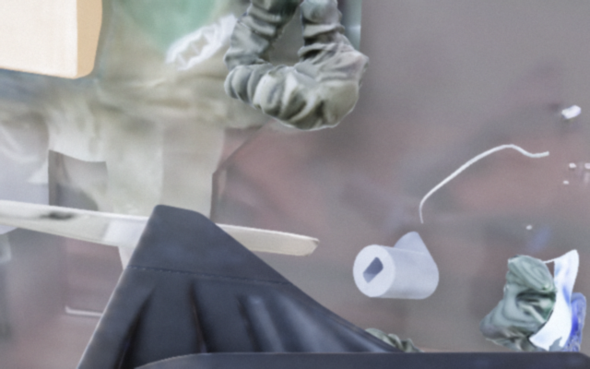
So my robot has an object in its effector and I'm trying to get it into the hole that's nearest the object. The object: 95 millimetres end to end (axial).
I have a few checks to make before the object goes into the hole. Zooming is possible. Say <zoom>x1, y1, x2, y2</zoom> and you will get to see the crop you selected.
<zoom>190, 139, 420, 369</zoom>
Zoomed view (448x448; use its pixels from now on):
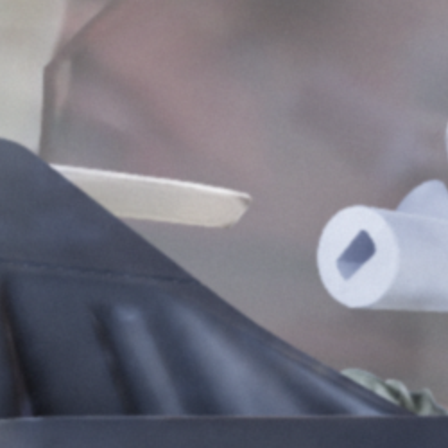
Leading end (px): (245, 210)
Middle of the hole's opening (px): (355, 255)
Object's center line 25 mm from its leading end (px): (112, 195)
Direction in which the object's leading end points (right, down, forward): [0.74, 0.18, 0.65]
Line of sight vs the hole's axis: 38°
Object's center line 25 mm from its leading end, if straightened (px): (112, 191)
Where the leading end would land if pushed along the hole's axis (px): (346, 225)
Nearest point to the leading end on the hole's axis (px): (253, 244)

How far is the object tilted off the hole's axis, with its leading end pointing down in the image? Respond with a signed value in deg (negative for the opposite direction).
-1

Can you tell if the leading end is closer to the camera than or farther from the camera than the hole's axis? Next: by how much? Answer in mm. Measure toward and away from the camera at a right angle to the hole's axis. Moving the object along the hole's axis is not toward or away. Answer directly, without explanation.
Farther, 3 mm

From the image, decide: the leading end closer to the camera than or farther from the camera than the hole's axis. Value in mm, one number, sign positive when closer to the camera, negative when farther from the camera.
-3

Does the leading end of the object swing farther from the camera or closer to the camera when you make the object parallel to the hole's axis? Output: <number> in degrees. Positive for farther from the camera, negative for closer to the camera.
0
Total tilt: 1°
